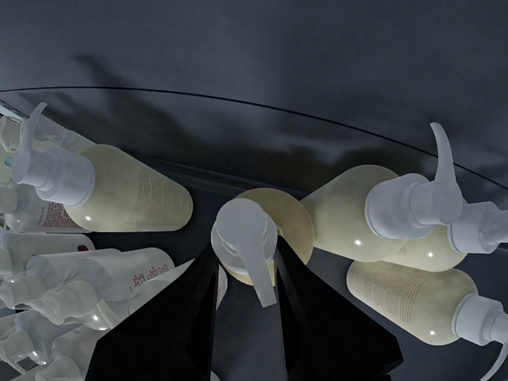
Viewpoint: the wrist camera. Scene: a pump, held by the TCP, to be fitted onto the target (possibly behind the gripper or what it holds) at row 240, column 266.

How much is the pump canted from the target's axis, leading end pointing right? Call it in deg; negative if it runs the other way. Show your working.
Leading end at (245, 245)
30 mm back along its center line: (242, 229)
If it were straight, that would be at (242, 252)
The difference has a component of 0.3 px right
At about 2.61 px/mm, that's 0.3 / 2.61 = 0.1 mm
Its back end leans asin(0.1 / 30) = 0° that way
Final answer: 0

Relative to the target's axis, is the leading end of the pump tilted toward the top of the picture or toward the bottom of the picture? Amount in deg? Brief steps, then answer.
Leading end at (245, 245)
30 mm back along its center line: (242, 229)
If it were straight, that would be at (242, 252)
The difference has a component of 22.8 px toward the top of the picture
At about 2.59 px/mm, that's 22.8 / 2.59 = 8.8 mm
Its back end leans asin(8.8 / 30) = 17° that way, so its leading end points toward the bottom of the picture
Final answer: 17° down

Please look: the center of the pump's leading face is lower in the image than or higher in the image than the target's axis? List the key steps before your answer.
Leading end at (245, 245), target at (266, 240)
Gap along the axis ≈ 12.8 mm
Pushed straight on, it lands at (247, 244)
Its miss has a component of 3.3 px toward the bottom of the picture
Scale that way ≈ 1.78 px/mm
Offset = 3.3 / 1.78 = 1.9 mm
Final answer: Lower
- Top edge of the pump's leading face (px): (246, 218)
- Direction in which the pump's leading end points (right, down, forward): [0.01, 0.44, 0.90]
